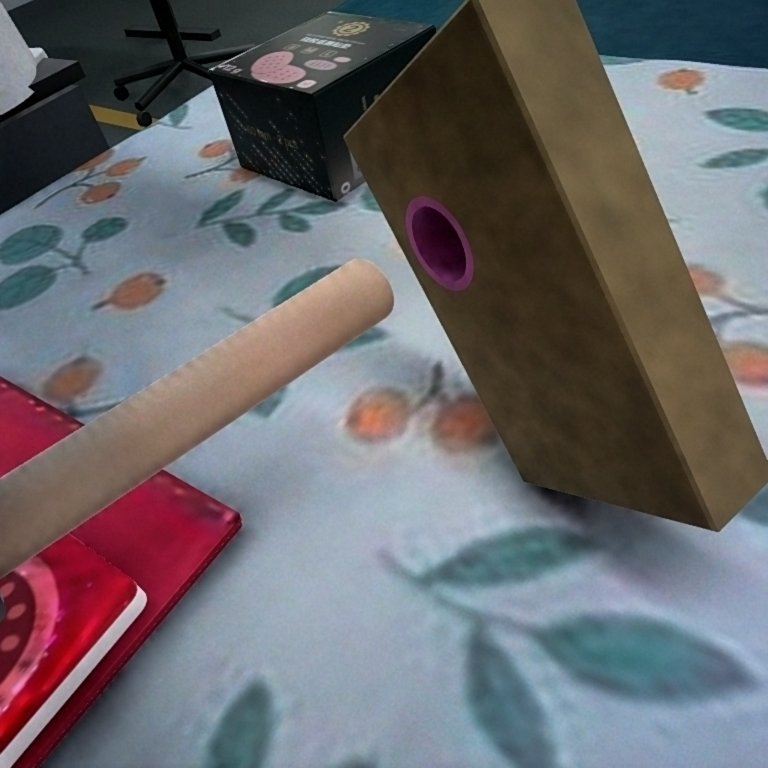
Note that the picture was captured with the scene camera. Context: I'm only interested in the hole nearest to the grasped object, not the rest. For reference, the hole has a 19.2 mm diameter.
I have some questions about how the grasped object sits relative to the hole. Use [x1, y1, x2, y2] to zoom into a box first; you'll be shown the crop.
[180, 130, 500, 450]
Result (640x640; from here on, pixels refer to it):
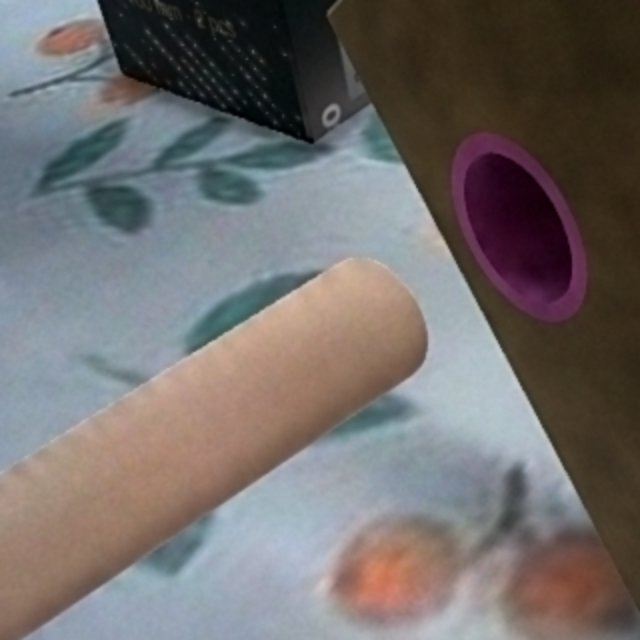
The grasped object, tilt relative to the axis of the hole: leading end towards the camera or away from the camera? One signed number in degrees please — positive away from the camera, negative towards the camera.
1
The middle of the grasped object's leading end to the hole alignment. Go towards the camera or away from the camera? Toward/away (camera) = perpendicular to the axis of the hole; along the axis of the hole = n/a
Towards
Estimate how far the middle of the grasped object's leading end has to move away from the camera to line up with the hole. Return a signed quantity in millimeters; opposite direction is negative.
-4.4
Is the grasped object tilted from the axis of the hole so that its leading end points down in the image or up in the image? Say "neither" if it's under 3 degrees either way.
neither
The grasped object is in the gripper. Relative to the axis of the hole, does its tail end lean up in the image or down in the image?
Down
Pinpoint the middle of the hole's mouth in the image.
(516, 230)
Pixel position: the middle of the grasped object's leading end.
(404, 301)
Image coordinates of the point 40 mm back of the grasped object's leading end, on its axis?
(116, 487)
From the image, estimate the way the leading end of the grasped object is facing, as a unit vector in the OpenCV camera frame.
[0.76, -0.55, 0.34]
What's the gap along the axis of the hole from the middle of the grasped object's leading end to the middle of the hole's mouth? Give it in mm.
15.1 mm
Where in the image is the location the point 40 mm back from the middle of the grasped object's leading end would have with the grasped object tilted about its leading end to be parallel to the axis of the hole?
(108, 477)
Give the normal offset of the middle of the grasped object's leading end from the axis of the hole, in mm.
4.4 mm
